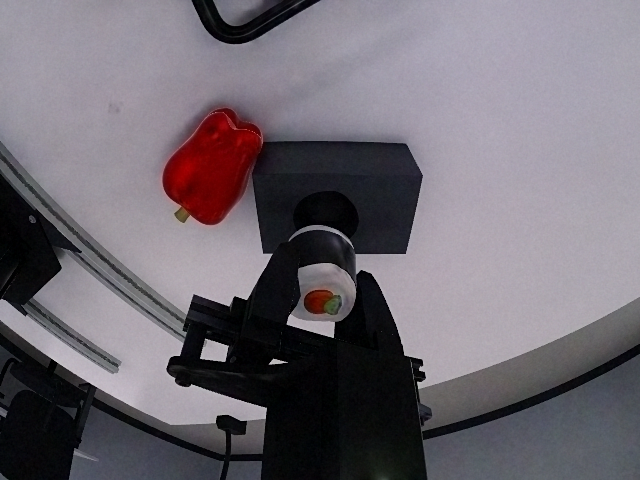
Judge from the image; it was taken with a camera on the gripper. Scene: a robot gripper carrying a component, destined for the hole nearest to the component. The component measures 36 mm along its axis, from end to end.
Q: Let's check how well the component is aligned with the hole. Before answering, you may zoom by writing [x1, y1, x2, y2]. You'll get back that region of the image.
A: [200, 150, 410, 360]
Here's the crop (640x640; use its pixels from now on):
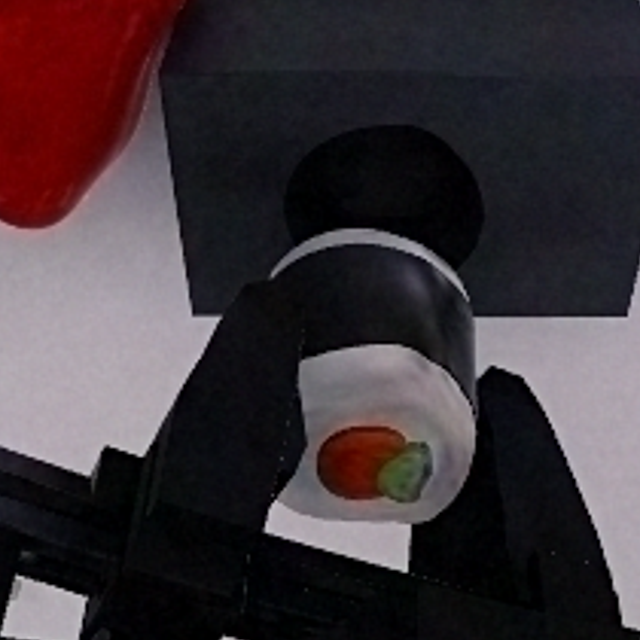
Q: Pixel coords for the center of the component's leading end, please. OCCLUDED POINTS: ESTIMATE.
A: (368, 306)
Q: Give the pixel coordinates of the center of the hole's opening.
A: (387, 212)
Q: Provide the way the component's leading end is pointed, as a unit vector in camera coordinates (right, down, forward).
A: [0.01, -0.65, 0.76]
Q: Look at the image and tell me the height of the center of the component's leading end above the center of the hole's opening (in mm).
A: 26.8
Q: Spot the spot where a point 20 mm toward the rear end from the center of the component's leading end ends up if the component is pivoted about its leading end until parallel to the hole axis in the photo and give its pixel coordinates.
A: (367, 398)
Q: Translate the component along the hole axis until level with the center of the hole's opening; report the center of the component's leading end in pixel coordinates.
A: (368, 206)
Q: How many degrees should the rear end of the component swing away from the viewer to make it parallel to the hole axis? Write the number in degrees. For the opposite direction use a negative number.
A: 0.1
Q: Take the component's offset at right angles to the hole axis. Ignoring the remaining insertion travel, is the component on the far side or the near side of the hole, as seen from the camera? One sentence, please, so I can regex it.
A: It is on the near side.
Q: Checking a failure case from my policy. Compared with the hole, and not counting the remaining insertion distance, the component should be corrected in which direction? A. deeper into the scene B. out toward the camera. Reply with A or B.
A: A
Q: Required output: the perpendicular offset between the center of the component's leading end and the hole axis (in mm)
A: 3.9
